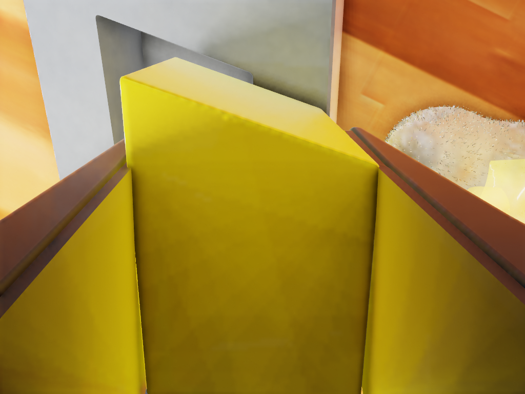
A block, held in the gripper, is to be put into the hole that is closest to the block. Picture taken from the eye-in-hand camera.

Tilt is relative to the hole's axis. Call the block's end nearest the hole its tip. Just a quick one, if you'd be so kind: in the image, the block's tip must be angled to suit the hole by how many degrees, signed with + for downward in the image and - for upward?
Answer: -7°
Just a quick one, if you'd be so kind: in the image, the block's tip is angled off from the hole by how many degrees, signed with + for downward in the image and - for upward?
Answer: +7°
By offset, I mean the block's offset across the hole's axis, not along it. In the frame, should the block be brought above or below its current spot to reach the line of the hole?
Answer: Above
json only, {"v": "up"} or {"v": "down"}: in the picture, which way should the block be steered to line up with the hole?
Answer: {"v": "up"}
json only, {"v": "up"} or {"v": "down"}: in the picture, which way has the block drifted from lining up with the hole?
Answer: {"v": "down"}
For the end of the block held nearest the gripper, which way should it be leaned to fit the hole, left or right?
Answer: left
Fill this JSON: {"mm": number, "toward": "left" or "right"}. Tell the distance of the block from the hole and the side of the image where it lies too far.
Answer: {"mm": 15.9, "toward": "right"}
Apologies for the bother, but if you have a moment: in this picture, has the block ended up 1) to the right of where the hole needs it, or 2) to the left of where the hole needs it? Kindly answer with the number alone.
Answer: 1
